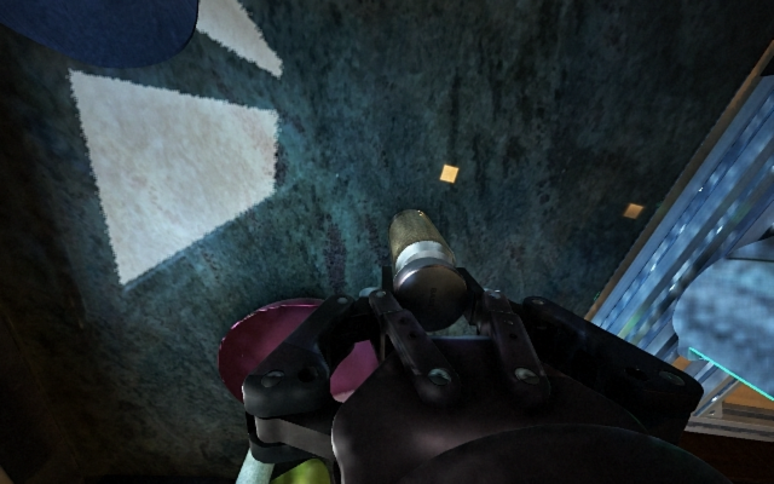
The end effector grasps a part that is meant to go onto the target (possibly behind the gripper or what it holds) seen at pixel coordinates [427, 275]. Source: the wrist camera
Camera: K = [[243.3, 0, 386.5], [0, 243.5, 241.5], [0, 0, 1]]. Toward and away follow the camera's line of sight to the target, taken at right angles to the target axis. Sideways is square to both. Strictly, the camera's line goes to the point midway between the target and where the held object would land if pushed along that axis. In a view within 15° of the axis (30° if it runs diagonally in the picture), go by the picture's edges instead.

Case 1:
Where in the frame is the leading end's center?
(426, 289)
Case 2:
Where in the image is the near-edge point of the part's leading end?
(414, 259)
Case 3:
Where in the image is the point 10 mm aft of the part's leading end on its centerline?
(429, 297)
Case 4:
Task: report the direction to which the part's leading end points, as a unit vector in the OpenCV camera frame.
[-0.07, -0.30, 0.95]
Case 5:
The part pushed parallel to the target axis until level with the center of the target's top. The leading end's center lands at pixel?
(423, 282)
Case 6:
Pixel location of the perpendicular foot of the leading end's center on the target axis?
(430, 283)
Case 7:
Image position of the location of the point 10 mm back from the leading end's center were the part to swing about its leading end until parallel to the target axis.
(429, 299)
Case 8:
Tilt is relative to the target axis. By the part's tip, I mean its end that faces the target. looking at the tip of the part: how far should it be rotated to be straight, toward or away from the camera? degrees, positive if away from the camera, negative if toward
-6°
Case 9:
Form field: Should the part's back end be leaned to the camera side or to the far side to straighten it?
The back end should be leaned 6° to the far side.
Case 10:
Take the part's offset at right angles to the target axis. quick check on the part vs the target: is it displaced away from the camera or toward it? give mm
away from the camera, 3.7 mm
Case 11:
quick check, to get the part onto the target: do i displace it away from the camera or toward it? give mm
toward the camera, 3.7 mm
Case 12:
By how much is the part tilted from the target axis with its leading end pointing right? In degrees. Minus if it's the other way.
-3
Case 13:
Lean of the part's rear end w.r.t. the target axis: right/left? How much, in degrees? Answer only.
Right, 3°
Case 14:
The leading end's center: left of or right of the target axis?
Left
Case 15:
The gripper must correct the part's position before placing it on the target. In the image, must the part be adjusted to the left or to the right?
To the right
